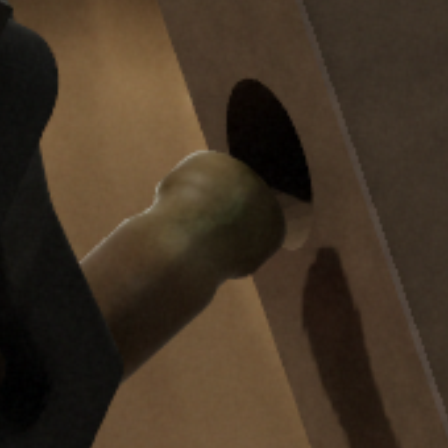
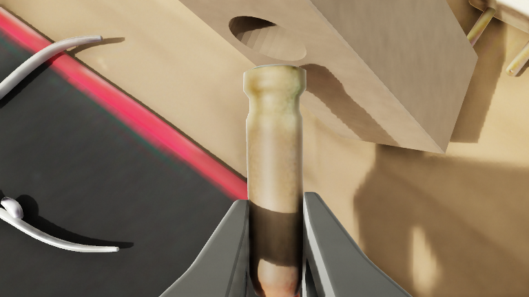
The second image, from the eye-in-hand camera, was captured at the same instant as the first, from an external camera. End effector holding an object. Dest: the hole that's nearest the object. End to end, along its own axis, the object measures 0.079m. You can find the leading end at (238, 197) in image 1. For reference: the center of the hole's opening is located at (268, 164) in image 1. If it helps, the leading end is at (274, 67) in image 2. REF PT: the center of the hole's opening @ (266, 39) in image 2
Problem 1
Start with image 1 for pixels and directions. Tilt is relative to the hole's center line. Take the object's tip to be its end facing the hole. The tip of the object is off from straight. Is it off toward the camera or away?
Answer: away
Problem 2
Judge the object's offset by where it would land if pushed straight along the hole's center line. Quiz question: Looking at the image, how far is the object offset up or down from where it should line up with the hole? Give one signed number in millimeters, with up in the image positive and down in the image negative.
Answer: -2 mm
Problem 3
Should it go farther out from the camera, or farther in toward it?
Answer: Farther out from the camera, 4 mm.
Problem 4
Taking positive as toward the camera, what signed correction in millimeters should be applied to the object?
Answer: -4 mm
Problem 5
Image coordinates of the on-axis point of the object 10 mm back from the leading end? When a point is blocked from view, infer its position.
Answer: (182, 254)
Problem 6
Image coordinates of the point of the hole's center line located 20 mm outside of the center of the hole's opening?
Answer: (101, 215)
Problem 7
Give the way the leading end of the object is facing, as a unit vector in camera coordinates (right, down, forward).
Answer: [0.58, -0.58, 0.57]
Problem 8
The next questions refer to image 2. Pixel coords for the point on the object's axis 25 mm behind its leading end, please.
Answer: (279, 174)
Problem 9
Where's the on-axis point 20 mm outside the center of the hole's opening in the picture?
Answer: (233, 114)
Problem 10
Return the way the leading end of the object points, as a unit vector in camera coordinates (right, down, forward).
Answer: [-0.04, -1.00, 0.04]
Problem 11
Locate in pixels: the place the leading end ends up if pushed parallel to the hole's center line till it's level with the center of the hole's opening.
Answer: (283, 45)
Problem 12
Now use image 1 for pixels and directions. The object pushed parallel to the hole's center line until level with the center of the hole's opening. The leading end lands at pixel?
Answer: (288, 182)
